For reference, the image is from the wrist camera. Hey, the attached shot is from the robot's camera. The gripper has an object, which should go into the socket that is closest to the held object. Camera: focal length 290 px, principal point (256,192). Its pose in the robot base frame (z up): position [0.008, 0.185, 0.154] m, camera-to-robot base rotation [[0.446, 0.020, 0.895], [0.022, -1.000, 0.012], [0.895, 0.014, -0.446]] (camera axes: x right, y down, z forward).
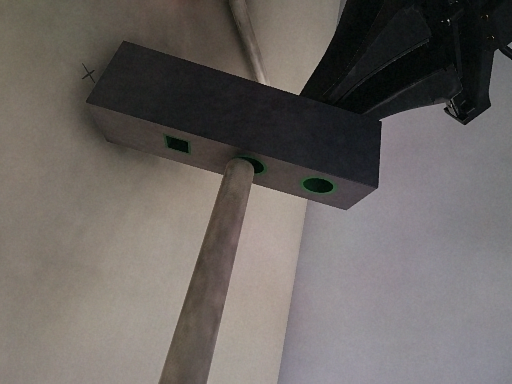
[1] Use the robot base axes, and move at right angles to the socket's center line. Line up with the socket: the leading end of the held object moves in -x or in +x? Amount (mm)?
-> 1.6 mm +x

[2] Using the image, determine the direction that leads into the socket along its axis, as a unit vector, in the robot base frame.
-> [0.45, 0.89, 0.00]

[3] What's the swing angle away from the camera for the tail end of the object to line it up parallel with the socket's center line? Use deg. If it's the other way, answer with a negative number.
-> +14

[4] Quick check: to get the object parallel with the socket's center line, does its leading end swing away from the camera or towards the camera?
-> Towards

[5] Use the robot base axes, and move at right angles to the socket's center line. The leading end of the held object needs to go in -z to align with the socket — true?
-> No

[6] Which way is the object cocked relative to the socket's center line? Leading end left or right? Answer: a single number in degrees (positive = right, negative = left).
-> -1

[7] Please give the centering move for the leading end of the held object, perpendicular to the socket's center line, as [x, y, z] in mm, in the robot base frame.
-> [1.6, -0.8, 3.3]

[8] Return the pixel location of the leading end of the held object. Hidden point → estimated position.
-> (241,166)

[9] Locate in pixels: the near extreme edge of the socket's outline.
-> (251,158)

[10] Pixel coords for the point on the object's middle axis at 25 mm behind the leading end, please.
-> (230,205)

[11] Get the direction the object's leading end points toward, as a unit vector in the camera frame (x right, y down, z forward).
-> [0.16, -0.77, 0.62]

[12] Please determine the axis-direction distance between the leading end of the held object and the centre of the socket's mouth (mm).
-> 1.3

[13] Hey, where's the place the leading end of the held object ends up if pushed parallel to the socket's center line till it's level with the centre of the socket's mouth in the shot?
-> (241,163)

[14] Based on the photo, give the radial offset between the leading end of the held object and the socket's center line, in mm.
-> 3.8
